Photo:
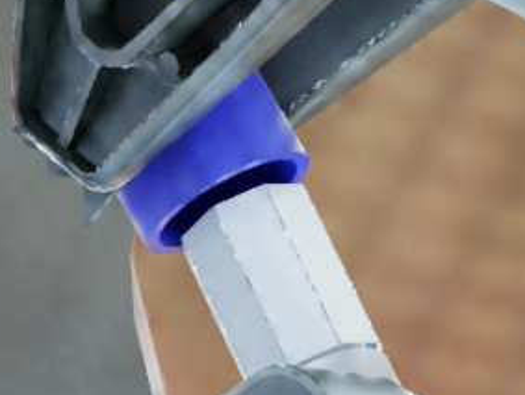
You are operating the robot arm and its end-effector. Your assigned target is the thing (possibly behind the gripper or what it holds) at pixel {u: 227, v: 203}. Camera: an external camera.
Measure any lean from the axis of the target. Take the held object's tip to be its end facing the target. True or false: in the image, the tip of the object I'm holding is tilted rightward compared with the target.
True

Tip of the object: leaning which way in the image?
Right

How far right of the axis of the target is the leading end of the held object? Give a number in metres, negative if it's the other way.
+0.001

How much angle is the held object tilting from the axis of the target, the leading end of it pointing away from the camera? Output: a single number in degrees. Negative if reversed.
+8

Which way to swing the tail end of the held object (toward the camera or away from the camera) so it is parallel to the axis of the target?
away

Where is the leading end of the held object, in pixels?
(244, 221)

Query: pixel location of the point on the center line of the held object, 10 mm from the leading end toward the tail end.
(286, 307)

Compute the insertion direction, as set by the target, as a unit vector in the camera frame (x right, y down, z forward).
[-0.47, -0.84, 0.29]

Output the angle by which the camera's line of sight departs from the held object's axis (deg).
67°

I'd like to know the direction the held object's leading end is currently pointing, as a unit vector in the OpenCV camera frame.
[-0.39, -0.82, 0.42]

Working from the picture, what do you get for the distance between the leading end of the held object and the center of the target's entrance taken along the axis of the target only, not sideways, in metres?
0.002 m

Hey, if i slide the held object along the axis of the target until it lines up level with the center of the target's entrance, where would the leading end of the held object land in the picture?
(234, 204)

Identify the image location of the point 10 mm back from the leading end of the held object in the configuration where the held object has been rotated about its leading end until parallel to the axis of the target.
(294, 308)
